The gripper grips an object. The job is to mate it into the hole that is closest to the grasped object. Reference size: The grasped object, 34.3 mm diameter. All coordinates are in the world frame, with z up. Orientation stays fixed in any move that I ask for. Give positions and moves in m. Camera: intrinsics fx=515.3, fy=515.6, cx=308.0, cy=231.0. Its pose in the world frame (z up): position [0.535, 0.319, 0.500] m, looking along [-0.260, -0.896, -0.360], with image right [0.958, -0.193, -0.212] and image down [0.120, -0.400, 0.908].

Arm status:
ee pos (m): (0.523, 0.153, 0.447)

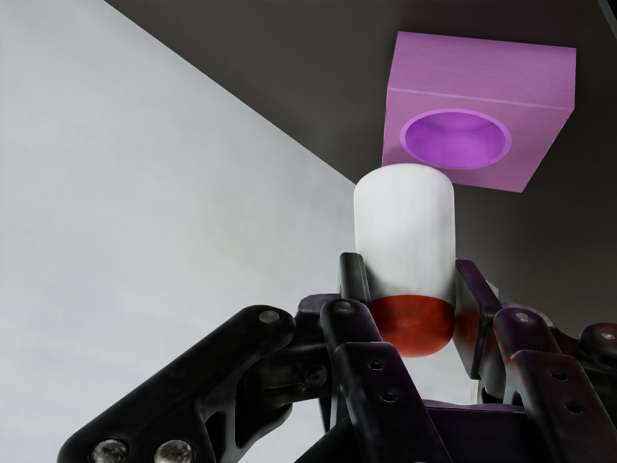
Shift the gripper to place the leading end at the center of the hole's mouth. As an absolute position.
(0.538, 0.153, 0.425)

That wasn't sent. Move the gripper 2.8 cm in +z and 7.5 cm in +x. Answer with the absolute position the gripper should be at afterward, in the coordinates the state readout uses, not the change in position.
(0.598, 0.153, 0.475)
